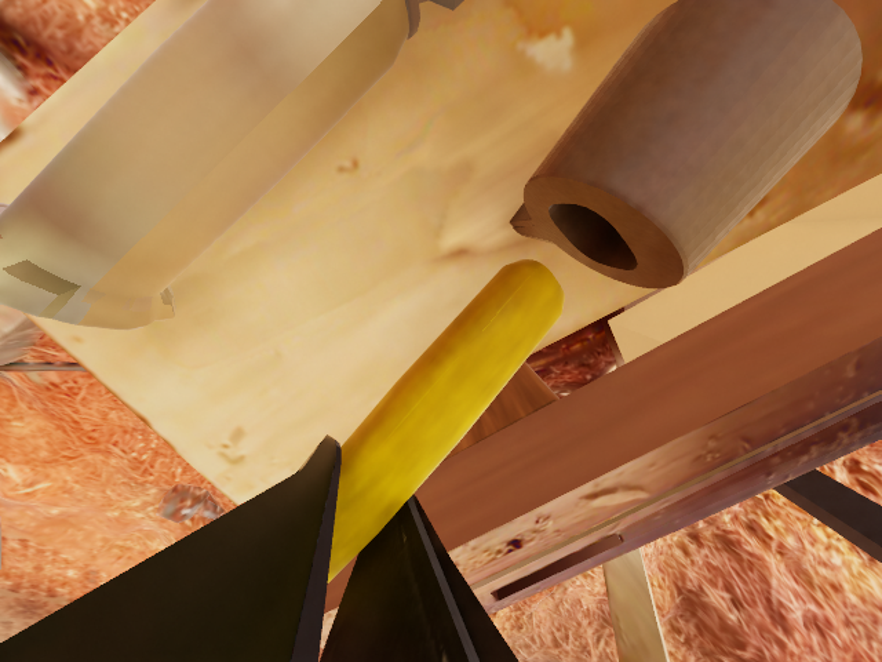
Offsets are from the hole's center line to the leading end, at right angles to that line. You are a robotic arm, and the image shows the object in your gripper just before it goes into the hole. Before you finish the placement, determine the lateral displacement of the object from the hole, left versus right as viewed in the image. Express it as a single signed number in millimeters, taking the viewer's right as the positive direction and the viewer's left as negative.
-3 mm
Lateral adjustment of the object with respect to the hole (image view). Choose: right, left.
Right
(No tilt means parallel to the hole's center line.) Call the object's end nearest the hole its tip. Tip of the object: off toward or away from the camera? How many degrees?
Away, 15°
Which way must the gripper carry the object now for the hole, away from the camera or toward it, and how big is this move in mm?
Toward the camera, 10 mm.
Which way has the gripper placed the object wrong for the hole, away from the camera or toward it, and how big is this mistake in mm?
Away from the camera, 10 mm.
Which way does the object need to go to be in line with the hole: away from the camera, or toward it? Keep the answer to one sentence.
It needs to go toward the camera.
